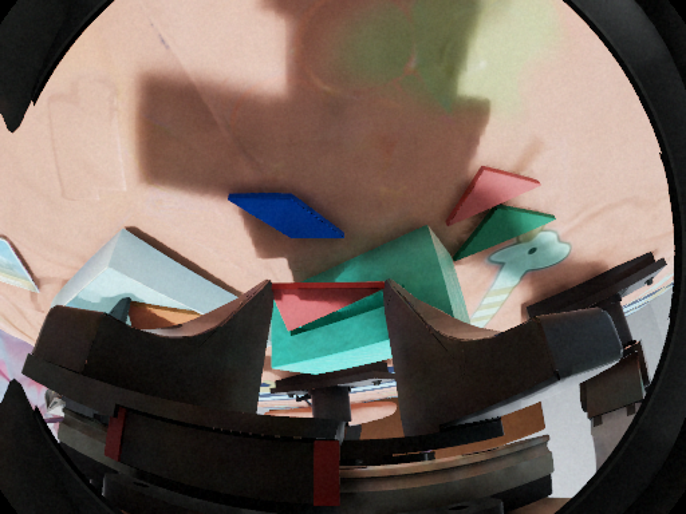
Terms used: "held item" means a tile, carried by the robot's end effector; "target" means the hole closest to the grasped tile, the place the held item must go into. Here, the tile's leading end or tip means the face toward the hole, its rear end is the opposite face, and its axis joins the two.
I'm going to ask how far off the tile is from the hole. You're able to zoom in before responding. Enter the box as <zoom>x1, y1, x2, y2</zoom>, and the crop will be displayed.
<zoom>240, 170, 460, 390</zoom>
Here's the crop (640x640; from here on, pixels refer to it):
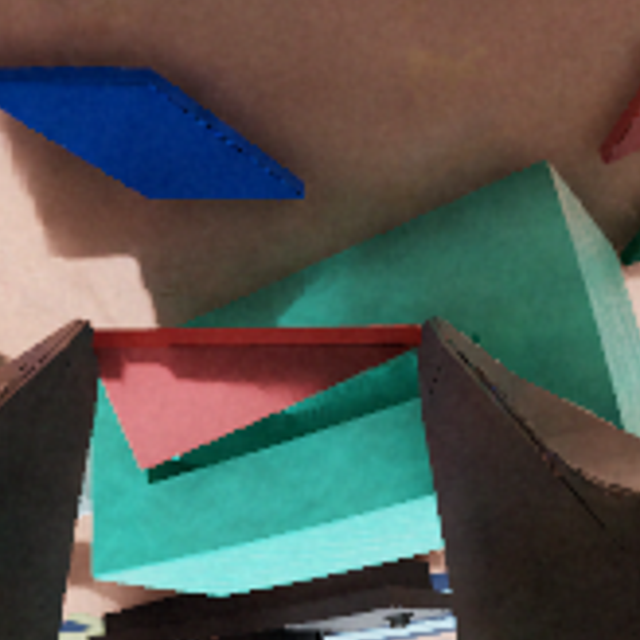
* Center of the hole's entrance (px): (293, 420)
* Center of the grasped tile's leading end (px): (262, 410)
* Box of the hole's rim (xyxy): [146, 332, 486, 485]
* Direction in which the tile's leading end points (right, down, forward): [0.70, 0.41, 0.58]
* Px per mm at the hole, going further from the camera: 3.6
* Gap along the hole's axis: 7 mm
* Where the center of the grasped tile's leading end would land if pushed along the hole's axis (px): (281, 417)

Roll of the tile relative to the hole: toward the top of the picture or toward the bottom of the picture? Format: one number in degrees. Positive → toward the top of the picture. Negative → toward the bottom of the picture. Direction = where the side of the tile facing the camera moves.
0

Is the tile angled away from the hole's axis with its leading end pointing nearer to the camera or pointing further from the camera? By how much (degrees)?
10° nearer

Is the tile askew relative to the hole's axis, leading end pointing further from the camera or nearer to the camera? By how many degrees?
10° nearer

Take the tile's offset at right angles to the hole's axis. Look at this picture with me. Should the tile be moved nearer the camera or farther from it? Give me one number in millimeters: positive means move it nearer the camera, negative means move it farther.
+3 mm

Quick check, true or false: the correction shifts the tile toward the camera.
True
